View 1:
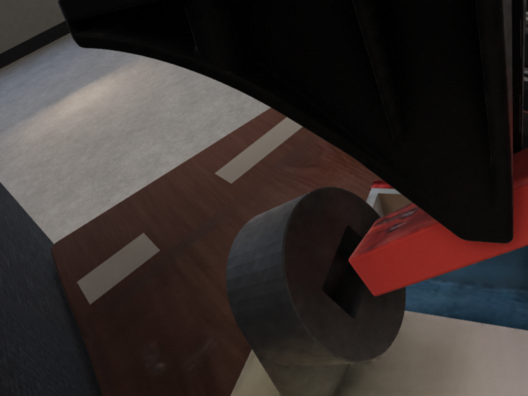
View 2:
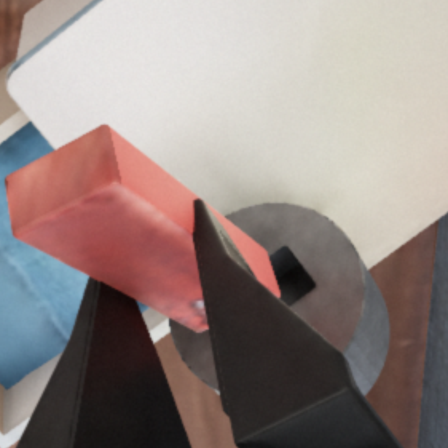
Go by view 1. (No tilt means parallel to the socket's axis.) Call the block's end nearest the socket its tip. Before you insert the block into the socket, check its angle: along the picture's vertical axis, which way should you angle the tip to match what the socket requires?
Up

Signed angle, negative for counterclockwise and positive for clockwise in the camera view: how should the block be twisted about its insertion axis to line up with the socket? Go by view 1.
-17°

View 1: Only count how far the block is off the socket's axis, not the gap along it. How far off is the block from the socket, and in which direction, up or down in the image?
2.4 mm up

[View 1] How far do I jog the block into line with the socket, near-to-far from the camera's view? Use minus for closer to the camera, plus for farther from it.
-6.2 mm

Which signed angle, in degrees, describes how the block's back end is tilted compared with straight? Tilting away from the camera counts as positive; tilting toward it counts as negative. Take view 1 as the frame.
+3°

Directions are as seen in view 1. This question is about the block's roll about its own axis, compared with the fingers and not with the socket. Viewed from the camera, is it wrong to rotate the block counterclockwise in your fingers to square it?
No

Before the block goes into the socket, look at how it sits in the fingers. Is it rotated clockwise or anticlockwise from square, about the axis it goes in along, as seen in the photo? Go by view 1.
It's rotated clockwise from square.

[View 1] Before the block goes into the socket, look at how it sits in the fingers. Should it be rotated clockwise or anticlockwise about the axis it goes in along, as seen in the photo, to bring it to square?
It should be rotated anticlockwise.
